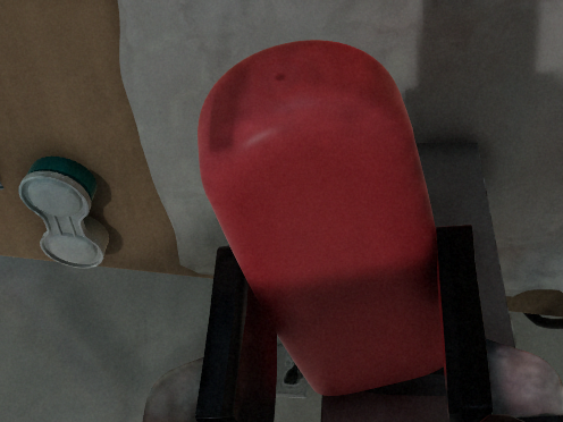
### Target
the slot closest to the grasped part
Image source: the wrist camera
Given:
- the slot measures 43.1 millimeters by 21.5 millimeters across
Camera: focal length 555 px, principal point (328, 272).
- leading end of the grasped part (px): (376, 353)
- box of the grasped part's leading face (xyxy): [306, 313, 449, 395]
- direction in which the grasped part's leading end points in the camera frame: [0.20, 0.49, 0.85]
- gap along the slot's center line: 8.0 mm
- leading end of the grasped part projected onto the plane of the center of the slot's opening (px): (375, 366)
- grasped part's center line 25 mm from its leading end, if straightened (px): (378, 308)

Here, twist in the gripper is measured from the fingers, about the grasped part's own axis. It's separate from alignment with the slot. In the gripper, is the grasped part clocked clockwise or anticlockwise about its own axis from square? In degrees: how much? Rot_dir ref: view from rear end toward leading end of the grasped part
anticlockwise, 11 degrees

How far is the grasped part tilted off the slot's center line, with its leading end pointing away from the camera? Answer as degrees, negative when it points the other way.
8

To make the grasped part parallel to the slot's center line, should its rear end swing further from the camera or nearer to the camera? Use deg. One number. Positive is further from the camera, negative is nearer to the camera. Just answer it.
8

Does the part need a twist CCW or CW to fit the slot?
It needs an 11° twist CW.

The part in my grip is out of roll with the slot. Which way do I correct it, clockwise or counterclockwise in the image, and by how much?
Clockwise, by 11°.

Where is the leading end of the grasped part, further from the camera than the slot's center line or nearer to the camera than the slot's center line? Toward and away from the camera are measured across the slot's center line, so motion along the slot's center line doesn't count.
nearer

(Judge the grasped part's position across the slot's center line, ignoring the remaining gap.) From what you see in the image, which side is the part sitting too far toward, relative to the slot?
The left

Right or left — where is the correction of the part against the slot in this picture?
Right
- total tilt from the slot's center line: 11 degrees
